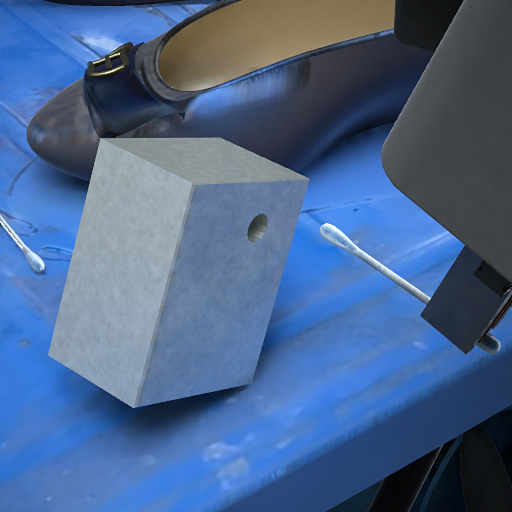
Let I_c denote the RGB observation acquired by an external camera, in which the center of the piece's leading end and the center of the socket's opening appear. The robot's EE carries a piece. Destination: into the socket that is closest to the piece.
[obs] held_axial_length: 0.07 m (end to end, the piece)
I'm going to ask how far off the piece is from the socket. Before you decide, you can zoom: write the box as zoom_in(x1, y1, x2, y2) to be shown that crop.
zoom_in(200, 100, 450, 350)
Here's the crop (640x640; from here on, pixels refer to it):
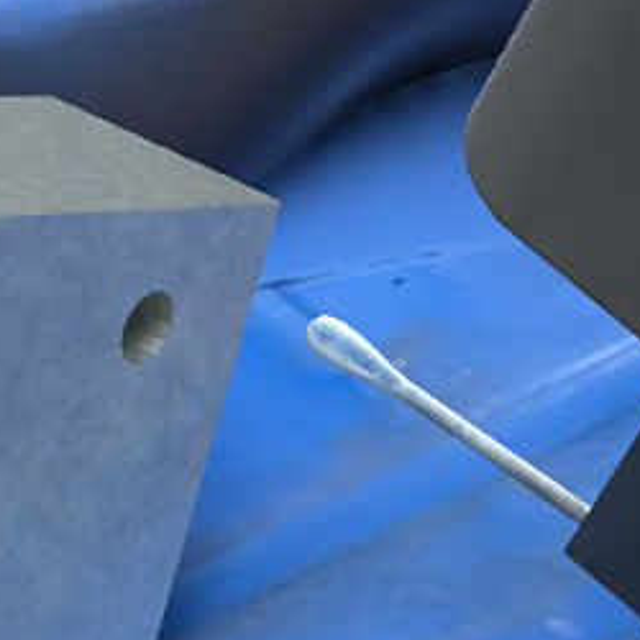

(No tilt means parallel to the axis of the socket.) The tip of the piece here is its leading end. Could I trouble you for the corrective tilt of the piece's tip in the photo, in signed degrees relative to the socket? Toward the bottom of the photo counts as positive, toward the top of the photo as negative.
+7°

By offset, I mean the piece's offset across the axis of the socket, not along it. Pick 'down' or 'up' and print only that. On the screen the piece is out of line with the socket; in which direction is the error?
up

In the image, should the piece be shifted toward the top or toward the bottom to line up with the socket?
Toward the bottom

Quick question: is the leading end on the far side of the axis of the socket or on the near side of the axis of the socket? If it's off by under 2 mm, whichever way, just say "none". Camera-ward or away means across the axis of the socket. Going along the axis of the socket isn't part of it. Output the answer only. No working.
near side

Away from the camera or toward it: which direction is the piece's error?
Toward the camera.

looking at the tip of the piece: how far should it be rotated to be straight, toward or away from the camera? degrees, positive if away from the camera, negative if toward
-8°

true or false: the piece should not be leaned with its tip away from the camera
true

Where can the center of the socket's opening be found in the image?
(147, 327)

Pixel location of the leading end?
(313, 326)

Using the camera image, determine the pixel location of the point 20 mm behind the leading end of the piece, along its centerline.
(431, 408)

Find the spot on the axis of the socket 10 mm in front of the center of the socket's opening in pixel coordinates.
(212, 359)

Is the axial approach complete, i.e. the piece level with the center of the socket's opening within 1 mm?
no

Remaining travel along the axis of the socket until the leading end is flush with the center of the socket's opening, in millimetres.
25.0 mm

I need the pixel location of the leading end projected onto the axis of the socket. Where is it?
(313, 409)

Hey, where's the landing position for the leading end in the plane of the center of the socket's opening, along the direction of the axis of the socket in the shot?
(145, 246)

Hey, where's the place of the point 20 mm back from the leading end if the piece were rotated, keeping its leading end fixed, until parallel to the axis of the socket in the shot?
(456, 395)
